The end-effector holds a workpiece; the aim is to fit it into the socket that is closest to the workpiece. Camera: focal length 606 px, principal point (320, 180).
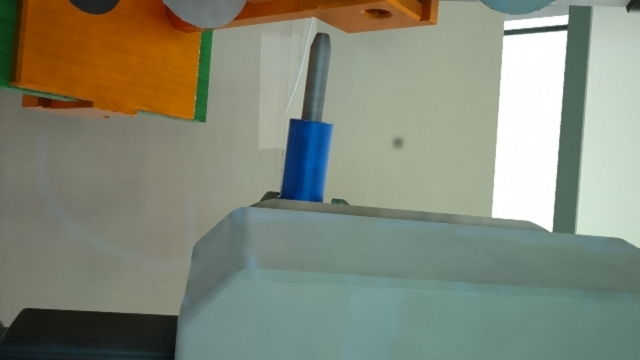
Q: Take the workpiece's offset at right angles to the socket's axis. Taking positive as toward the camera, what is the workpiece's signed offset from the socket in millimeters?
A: -12.0 mm
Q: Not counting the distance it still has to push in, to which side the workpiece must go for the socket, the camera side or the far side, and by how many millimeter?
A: To the camera side, 12.0 mm.
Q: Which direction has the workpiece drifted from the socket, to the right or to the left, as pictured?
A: It has drifted to the left.
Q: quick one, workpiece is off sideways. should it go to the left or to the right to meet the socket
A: to the right
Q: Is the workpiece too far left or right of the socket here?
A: left
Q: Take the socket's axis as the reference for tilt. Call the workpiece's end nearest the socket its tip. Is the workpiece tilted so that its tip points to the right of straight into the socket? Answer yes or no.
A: yes
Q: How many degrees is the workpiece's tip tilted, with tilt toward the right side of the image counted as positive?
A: 3°
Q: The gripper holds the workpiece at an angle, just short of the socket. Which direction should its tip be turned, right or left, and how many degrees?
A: Left, 3 degrees
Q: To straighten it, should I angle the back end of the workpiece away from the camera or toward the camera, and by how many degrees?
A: Toward the camera, 7 degrees
